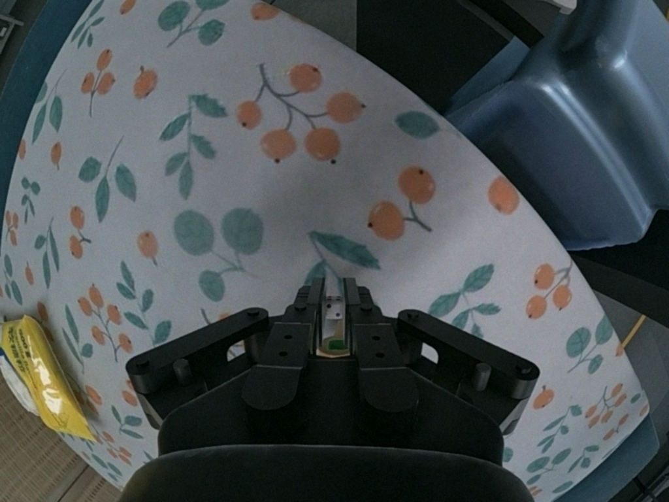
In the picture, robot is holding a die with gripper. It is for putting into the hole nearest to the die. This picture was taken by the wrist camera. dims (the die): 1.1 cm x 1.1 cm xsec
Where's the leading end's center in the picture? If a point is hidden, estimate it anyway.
[333, 316]
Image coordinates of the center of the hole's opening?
[338, 344]
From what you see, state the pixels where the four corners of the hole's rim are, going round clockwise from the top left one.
[329, 340], [349, 339], [348, 349], [327, 350]
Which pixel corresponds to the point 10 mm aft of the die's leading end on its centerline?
[333, 299]
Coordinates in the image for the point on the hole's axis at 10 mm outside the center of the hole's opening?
[337, 329]
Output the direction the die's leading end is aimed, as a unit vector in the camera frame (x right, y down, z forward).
[-0.01, 0.99, 0.13]
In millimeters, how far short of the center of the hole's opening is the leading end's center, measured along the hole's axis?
15.8 mm
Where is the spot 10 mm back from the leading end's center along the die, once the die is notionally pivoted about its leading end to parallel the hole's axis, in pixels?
[332, 300]
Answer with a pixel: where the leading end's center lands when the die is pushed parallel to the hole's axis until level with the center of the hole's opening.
[335, 340]
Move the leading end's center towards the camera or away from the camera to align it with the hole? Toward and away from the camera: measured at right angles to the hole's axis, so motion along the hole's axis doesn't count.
Towards
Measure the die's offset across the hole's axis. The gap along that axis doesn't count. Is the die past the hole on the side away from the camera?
Yes
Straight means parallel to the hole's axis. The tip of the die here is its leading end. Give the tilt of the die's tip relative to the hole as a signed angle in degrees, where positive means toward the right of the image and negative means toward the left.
-5°
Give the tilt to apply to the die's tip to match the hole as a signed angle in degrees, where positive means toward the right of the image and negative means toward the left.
+5°
